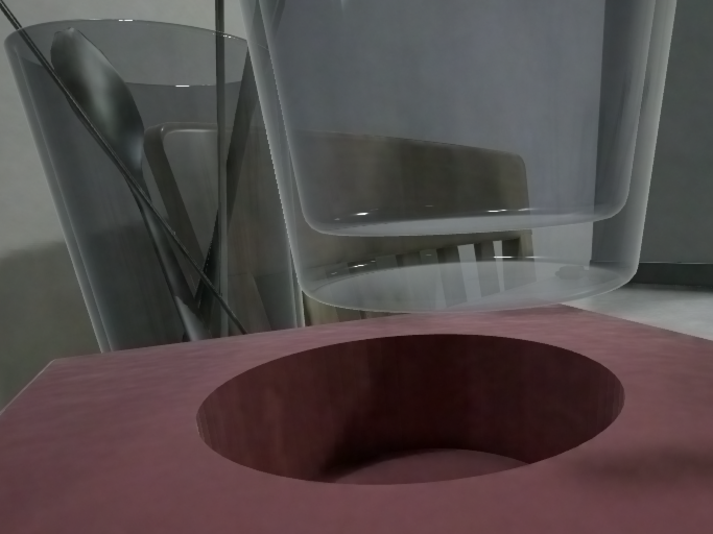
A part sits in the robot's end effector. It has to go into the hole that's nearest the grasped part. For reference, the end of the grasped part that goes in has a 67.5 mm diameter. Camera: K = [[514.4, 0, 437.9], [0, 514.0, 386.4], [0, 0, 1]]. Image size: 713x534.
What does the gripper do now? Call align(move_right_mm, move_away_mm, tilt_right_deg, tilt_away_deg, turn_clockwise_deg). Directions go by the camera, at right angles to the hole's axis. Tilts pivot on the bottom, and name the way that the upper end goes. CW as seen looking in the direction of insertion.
align(-10.4, -20.7, 1, 1, 0)
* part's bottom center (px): (465, 280)
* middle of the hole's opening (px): (412, 382)
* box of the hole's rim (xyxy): [195, 334, 625, 484]
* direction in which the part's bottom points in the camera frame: [0.05, 0.94, 0.35]
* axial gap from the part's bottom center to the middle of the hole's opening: 13.9 mm
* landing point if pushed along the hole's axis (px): (466, 347)
